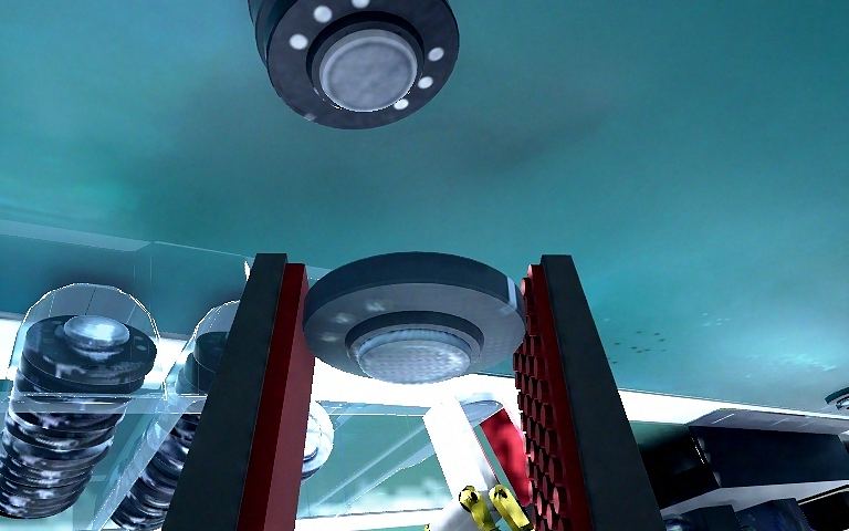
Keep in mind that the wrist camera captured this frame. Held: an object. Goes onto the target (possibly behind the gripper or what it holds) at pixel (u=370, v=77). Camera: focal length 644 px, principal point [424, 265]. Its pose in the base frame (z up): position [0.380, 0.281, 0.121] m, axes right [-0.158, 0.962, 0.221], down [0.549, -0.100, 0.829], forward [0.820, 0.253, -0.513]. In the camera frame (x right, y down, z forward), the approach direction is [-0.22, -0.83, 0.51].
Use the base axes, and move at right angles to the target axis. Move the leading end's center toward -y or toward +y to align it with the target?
-y
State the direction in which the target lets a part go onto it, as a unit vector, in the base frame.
[0.00, 0.00, -1.00]
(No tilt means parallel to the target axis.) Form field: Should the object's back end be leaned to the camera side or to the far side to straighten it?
The back end should be leaned 2° to the far side.
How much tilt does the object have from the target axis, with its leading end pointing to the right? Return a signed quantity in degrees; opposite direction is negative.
11
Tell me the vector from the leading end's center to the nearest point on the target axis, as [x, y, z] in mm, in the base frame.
[-12.8, -0.9, 0.0]
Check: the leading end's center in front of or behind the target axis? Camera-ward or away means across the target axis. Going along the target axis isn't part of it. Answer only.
behind
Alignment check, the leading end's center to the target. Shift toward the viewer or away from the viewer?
toward
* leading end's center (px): [414, 311]
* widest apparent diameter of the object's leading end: 220 px
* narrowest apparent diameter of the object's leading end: 107 px
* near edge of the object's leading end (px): [398, 250]
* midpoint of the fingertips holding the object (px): [414, 310]
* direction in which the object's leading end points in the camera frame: [-0.02, -0.84, 0.54]
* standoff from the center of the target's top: 42 mm
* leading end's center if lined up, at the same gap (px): [420, 269]
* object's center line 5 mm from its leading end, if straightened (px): [420, 337]
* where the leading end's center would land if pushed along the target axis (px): [369, 128]
